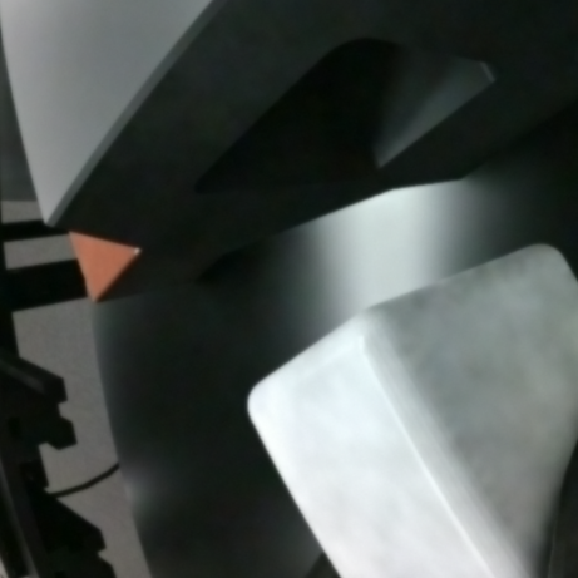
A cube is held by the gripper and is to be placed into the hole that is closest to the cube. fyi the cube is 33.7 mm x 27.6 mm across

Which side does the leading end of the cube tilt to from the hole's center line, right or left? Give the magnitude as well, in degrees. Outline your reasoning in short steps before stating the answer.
Leading end at (399, 313)
30 mm back along its center line: (529, 538)
If it were straight, that would be at (530, 536)
The difference has a component of 1.4 px left
At about 8.71 px/mm, that's 1.4 / 8.71 = 0.2 mm
Its rear end leans asin(0.2 / 30) = 0° that way
So: 0 degrees
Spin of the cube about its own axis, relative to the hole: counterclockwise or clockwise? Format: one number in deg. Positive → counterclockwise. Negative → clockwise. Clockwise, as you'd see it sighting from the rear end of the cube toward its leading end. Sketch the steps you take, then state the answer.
Across its leading end, its midline runs from (287, 356) to (481, 279)
Matched to the hole, that would run from (301, 347) to (468, 287)
So it's rolled about 9° counterclockwise
So: +9
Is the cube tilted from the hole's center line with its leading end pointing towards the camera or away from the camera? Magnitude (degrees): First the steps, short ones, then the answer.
If it were straight, the cube would be seen about 86° from end-on
It's seen about 84° from end-on
Its rear end leans 86 - 84 = 2° towards the camera, so its leading end points away from the camera
So: away, 2 degrees
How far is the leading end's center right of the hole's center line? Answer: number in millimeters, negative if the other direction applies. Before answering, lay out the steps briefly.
Leading end at (399, 313), hole at (359, 125)
Gap along the axis ≈ 22.2 mm
Pushed straight in, it lands at (314, 147)
Its miss has a component of 49.3 px left
Scale that way ≈ 8.25 px/mm
Offset = 49.3 / 8.25 = 6.0 mm
So: -6.0
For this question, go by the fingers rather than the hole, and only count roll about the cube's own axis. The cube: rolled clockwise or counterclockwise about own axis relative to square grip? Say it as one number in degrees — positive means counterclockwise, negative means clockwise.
+8
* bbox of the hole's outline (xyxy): [182, 33, 511, 195]
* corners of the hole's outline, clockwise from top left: (182, 195), (349, 33), (511, 68), (365, 179)
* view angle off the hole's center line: 70 degrees
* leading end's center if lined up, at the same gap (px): (445, 288)
